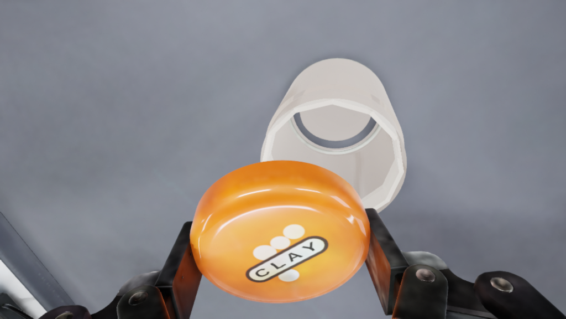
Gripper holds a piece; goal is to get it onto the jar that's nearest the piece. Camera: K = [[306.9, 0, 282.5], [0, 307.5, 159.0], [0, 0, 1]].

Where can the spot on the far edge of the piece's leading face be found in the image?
(272, 278)

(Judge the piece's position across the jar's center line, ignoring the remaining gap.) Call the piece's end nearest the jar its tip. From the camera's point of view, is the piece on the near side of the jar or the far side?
The far side.

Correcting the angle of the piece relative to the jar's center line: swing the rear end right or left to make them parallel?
Left

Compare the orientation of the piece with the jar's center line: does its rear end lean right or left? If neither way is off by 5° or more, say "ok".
Right

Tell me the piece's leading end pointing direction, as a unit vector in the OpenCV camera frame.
[-0.04, -0.57, 0.82]

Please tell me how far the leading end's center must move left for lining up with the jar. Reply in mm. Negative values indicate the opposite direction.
-16.8

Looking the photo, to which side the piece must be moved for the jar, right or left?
Right

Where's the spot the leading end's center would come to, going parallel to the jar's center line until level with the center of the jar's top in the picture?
(289, 194)

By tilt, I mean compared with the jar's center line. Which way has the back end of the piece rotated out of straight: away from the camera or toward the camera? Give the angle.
Away from the camera, 5°

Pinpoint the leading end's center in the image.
(280, 227)

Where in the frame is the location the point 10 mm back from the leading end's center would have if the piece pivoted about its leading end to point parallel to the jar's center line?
(276, 244)

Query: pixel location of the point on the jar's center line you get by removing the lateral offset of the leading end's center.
(327, 199)

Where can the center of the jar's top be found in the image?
(329, 168)

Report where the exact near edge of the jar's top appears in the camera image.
(344, 101)

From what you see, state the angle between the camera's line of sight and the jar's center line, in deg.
30

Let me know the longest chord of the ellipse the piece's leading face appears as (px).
170

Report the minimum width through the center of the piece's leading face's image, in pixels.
118
